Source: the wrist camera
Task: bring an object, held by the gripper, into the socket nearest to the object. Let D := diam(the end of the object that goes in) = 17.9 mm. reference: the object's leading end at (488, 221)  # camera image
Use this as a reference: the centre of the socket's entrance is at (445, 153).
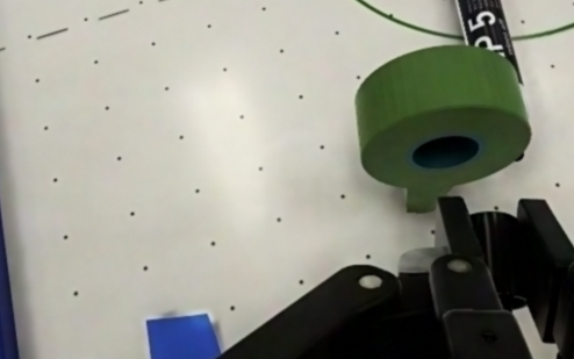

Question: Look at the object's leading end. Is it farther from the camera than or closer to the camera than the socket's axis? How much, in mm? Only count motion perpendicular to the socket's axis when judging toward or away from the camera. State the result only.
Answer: Closer, 2 mm
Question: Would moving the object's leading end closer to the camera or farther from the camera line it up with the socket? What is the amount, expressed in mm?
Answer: Farther, 2 mm
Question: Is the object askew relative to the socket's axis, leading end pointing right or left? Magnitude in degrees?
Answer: Right, 7.0°
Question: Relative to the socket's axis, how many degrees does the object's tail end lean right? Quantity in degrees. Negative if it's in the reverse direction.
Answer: -7.0
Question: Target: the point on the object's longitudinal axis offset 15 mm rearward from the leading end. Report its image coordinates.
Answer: (492, 274)
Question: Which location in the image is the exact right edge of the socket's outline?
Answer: (479, 146)
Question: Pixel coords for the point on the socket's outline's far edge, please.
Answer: (448, 167)
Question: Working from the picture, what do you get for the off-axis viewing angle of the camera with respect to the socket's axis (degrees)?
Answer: 62.8°
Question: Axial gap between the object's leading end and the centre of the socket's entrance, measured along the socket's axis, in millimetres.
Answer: 25 mm
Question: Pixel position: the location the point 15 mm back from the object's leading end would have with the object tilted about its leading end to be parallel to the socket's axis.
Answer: (499, 273)
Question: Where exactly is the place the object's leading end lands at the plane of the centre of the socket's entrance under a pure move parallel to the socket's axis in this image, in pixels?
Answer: (472, 144)
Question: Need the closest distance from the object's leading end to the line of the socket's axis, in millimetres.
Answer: 8 mm
